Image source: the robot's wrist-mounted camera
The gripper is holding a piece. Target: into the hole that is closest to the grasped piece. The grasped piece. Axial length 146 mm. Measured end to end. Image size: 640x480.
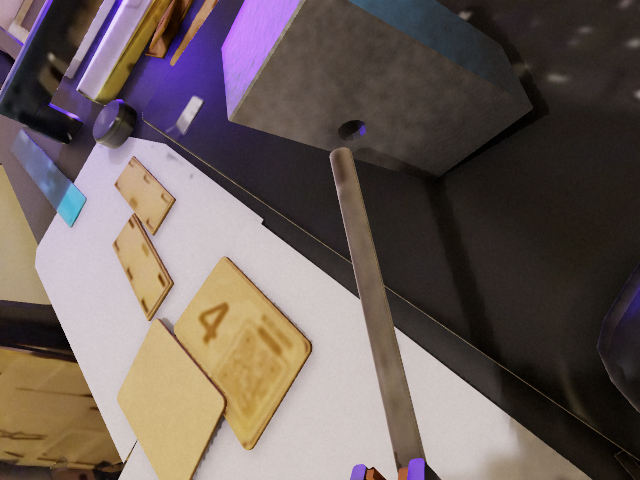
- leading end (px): (340, 154)
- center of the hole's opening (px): (352, 130)
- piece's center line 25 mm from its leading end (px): (354, 215)
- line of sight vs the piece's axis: 55.0°
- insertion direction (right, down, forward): [-0.17, -0.89, 0.42]
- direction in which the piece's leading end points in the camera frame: [-0.17, -0.90, 0.41]
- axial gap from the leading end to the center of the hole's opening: 4.9 mm
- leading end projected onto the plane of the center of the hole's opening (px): (337, 143)

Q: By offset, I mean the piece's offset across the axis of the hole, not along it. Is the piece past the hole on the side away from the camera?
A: Yes

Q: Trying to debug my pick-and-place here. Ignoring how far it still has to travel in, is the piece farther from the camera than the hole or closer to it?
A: Farther

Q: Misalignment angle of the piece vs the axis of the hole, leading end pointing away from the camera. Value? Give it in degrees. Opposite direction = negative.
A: -1.1

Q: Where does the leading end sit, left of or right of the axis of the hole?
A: left

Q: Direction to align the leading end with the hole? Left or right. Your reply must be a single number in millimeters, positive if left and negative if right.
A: -6.0
